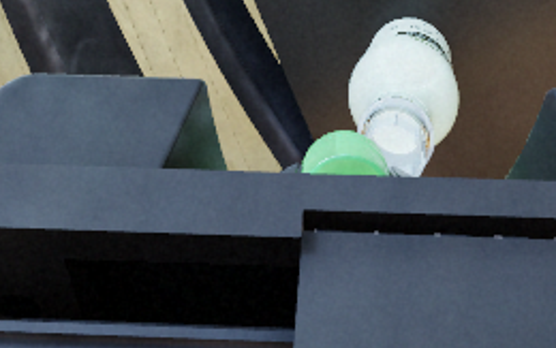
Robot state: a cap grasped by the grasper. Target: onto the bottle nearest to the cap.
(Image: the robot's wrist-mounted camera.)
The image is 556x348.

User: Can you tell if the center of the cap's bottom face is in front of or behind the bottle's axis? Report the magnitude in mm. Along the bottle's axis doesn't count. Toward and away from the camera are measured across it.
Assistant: 5.8 mm behind
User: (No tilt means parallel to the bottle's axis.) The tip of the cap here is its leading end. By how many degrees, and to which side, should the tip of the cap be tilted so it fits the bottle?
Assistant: 10° to the right
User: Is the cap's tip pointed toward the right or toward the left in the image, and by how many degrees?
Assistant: Toward the left, 10°
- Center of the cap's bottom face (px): (344, 174)
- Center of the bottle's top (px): (391, 157)
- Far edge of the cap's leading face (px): (333, 216)
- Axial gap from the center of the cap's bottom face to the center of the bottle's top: 8.7 mm
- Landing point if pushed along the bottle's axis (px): (349, 162)
